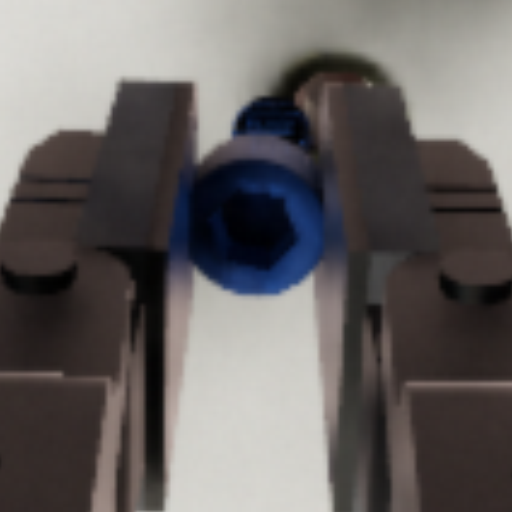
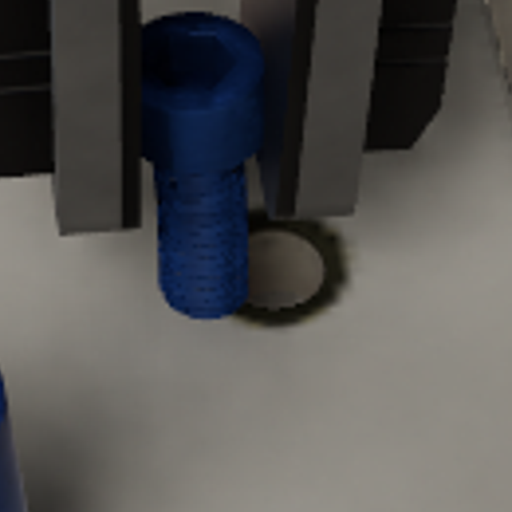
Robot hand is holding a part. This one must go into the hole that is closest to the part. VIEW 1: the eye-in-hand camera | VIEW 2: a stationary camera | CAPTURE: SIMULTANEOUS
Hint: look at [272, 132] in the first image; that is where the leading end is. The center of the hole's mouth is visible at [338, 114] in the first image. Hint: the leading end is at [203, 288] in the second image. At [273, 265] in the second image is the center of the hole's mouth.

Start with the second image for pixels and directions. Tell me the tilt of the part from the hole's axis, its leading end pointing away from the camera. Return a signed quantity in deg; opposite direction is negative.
-7

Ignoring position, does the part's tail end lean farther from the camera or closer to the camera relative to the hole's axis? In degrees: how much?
farther, 7 deg

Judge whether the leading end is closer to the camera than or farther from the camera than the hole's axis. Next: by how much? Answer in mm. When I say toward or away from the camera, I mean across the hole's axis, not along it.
closer, 2.4 mm

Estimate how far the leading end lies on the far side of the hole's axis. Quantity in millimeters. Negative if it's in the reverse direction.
-2.4

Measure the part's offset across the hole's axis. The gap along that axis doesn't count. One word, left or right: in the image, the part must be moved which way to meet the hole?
right

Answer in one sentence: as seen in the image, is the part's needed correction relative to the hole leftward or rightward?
Its needed correction is rightward.

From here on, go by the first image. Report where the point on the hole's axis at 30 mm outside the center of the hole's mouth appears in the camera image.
[317, 254]

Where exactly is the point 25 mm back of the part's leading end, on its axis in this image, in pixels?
[256, 216]

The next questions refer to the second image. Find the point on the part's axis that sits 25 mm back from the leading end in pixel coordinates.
[192, 83]

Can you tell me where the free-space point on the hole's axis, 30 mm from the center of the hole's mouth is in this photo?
[258, 48]

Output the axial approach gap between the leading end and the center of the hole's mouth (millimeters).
0.7 mm

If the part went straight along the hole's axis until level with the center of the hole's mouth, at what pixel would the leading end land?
[204, 292]

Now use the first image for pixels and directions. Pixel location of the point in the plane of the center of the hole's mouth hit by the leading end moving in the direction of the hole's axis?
[273, 129]

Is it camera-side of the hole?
No.

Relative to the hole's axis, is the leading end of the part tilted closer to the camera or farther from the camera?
farther

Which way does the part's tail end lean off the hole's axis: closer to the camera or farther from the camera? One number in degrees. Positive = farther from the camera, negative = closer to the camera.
-7
